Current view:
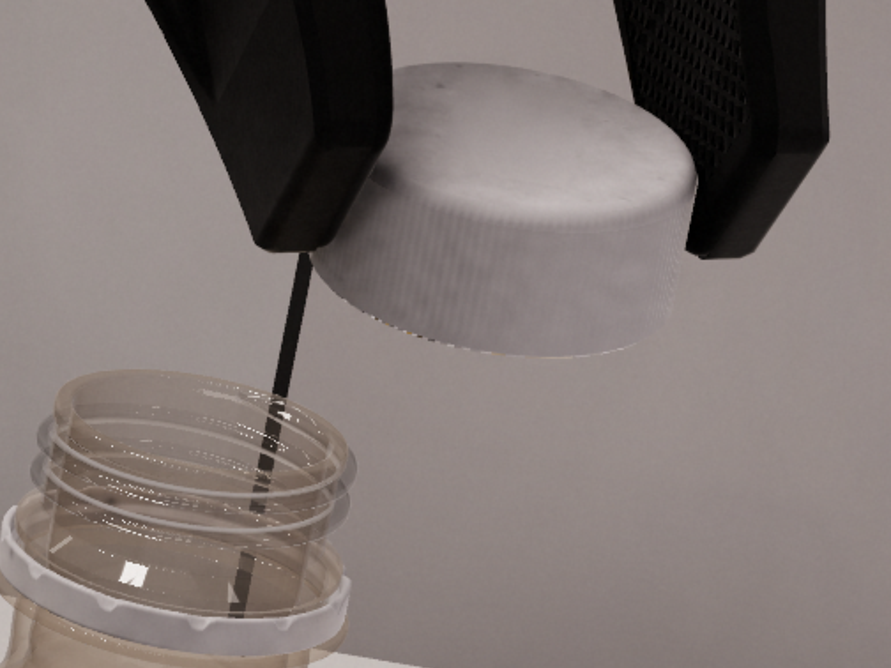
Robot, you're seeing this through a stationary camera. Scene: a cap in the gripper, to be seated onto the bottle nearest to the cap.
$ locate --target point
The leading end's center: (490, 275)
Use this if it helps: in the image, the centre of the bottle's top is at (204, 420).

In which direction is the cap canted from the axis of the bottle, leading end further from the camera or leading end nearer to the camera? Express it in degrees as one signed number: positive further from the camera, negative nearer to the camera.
8

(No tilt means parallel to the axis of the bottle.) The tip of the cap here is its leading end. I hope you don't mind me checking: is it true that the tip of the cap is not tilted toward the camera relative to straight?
Yes

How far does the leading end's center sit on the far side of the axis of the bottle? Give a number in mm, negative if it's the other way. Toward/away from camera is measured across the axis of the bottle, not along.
-3.0

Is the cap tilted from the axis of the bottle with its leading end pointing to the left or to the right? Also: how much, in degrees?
right, 2°

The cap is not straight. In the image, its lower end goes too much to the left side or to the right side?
right
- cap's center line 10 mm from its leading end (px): (510, 164)
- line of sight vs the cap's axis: 66°
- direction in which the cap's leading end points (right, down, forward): [-0.16, 0.87, 0.47]
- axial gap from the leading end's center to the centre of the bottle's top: 18.0 mm
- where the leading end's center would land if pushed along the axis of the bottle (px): (447, 481)
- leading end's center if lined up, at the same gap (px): (244, 215)
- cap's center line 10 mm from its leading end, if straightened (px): (515, 159)
